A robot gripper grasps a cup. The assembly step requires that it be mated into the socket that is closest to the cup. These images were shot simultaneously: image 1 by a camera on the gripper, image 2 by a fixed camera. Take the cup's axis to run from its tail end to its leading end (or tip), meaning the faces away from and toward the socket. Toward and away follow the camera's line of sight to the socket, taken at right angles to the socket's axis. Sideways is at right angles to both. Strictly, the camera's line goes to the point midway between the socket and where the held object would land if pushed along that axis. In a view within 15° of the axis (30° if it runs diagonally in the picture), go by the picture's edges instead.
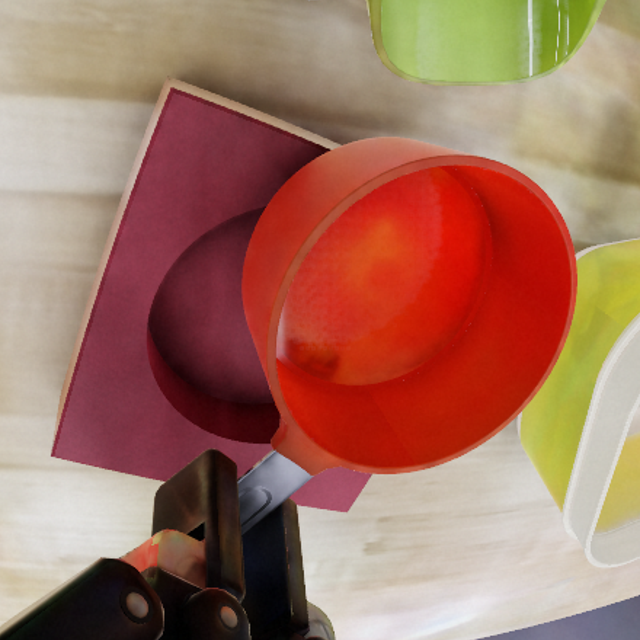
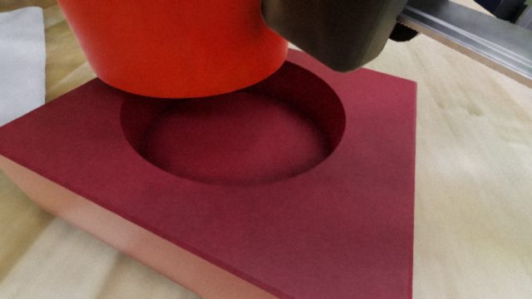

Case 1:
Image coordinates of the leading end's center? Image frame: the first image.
x=377, y=274

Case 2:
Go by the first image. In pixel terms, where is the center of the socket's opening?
x=285, y=336

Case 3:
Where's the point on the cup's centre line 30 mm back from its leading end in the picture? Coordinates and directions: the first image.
x=432, y=324

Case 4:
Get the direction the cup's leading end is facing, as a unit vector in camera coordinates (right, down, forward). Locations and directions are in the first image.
[-0.24, -0.42, 0.87]

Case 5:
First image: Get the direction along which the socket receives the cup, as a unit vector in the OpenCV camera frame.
[-0.21, -0.47, 0.86]

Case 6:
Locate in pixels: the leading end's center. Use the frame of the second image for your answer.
x=195, y=51

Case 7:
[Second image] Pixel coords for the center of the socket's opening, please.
x=238, y=99

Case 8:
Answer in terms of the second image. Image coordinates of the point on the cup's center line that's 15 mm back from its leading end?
x=188, y=8

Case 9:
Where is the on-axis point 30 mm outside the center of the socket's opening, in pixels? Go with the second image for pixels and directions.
x=239, y=1

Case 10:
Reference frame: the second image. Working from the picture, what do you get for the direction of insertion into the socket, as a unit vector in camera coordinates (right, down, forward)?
[-0.08, 0.70, 0.71]

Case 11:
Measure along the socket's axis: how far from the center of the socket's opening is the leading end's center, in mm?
5.0 mm

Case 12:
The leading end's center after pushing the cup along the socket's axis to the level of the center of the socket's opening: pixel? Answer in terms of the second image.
x=196, y=63

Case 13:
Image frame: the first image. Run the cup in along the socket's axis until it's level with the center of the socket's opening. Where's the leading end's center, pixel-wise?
x=371, y=266

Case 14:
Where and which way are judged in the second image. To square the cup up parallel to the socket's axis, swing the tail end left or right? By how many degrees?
right, 3°

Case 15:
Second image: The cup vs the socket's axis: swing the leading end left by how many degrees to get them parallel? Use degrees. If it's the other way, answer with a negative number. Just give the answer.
3

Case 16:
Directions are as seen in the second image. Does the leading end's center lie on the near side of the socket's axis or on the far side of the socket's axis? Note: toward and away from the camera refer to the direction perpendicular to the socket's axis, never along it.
far side

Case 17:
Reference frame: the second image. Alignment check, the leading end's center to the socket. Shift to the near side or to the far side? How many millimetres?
near side, 25.5 mm

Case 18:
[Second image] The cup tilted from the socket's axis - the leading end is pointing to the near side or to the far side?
near side

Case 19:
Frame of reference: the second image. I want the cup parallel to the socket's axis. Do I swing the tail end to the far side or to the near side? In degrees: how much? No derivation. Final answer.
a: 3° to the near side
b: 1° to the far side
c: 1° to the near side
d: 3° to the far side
a

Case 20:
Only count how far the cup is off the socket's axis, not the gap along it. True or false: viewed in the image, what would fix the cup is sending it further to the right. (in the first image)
False

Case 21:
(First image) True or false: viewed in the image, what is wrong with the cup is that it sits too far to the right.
True

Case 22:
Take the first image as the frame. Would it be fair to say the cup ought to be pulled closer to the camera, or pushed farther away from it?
pushed

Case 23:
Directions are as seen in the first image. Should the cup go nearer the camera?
No
